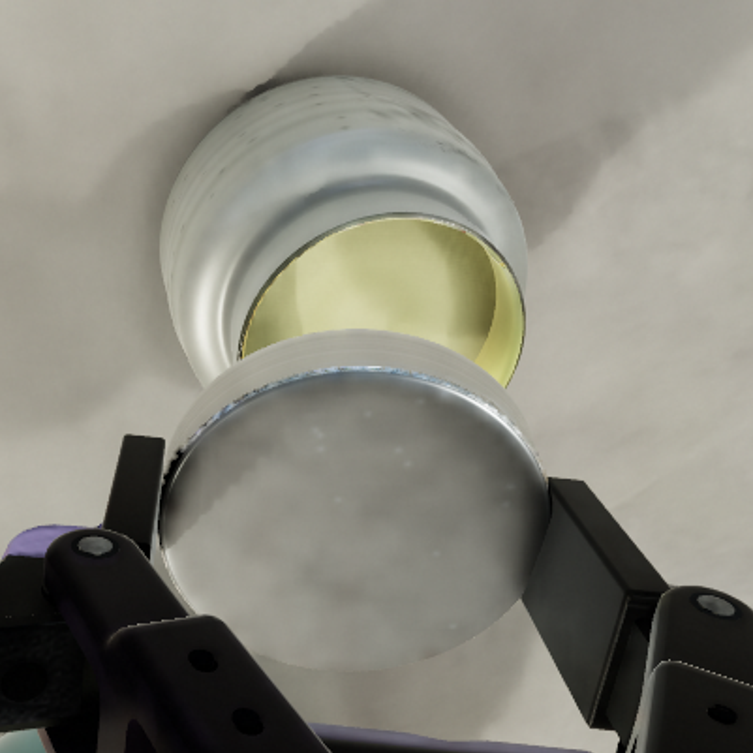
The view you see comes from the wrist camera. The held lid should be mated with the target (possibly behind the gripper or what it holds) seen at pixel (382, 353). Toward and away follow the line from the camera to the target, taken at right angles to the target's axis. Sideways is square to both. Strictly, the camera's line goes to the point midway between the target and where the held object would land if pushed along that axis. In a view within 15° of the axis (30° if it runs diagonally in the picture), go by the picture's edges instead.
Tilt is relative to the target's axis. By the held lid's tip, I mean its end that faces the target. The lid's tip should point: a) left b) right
a

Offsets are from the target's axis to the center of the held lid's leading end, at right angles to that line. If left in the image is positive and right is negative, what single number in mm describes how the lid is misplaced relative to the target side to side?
+17 mm

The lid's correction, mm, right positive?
17 mm

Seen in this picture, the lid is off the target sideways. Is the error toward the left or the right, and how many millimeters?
Toward the left, 17 mm
